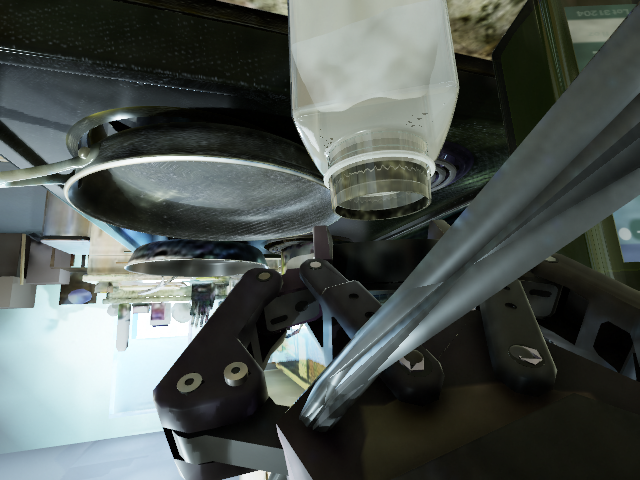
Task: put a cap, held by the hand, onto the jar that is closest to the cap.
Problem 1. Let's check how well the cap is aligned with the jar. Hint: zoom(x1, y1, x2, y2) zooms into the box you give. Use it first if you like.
zoom(290, 150, 490, 350)
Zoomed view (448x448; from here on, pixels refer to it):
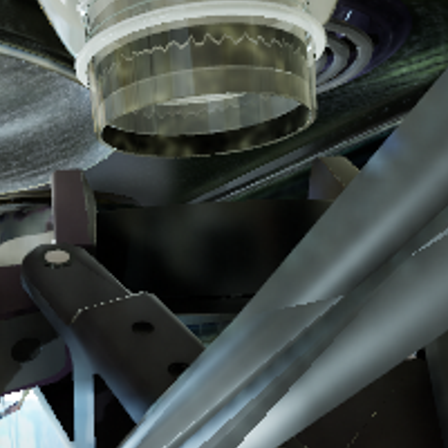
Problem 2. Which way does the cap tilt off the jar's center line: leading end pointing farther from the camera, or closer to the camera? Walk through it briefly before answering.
If it were straight, the cap would be seen about 80° from end-on
It's seen about 87° from end-on
Its back end leans 87 - 80 = 7° farther from the camera, so its leading end points closer to the camera
Answer: Closer
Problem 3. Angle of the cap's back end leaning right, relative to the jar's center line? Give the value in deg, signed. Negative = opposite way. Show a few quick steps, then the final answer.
Leading end at (212, 210)
10 mm back along its center line: (214, 259)
If it were straight, that would be at (216, 258)
The difference has a component of 1.6 px left
At about 4.95 px/mm, that's 1.6 / 4.95 = 0.3 mm
Its back end leans asin(0.3 / 10) = 2° that way, so its leading end points right
Answer: -2
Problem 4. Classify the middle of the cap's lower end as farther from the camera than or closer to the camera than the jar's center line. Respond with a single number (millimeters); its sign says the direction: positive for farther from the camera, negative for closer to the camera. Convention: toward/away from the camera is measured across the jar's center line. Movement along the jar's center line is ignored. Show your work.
Leading end at (212, 210), jar at (203, 129)
Gap along the axis ≈ 20.2 mm
Pushed straight on, it lands at (203, 118)
Its miss has a component of 10.9 px closer to the camera
Scale that way ≈ 1.33 px/mm
Offset = 10.9 / 1.33 = 8.2 mm
Answer: -8.2
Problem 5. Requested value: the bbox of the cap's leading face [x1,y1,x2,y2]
[80, 198, 352, 219]
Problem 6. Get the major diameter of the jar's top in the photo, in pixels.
222
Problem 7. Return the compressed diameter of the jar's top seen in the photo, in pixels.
63
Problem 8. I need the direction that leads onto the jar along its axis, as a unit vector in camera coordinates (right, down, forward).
[-0.05, -0.98, 0.20]
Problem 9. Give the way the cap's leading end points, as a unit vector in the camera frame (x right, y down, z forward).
[-0.04, -1.00, 0.08]
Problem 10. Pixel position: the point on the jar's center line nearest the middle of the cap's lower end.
(211, 217)
